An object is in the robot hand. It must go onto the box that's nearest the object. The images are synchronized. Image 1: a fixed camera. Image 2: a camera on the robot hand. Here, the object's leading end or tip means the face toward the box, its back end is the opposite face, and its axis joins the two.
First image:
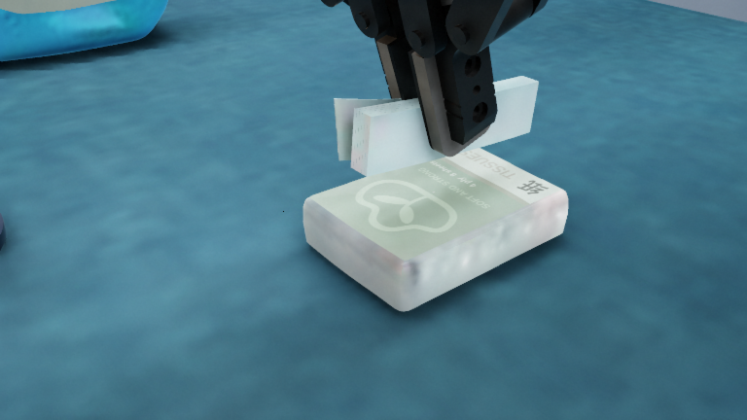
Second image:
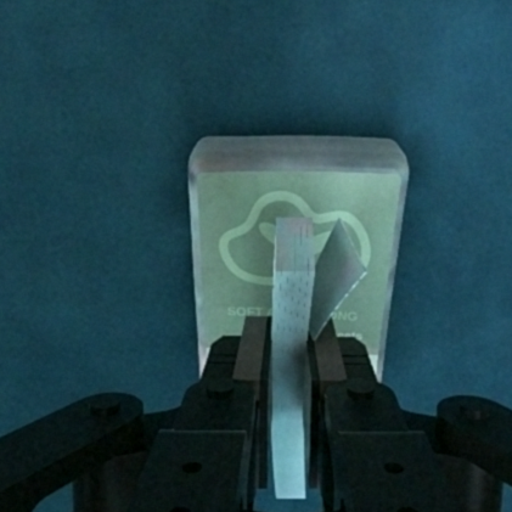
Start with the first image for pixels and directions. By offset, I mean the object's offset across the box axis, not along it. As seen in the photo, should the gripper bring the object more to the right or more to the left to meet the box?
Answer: It should bring it more to the left.

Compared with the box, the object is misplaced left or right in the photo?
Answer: Right

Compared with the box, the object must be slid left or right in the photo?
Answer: Left

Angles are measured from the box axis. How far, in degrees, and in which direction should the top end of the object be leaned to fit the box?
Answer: 3° to the left

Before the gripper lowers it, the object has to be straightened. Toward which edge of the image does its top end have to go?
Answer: Left

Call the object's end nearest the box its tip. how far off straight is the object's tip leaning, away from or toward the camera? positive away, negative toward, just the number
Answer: -4°

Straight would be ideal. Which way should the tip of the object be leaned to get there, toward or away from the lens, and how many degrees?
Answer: Away from the lens, 4°

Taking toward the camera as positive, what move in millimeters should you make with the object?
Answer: 1.8 mm

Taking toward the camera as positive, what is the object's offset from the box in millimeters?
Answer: -1.8 mm
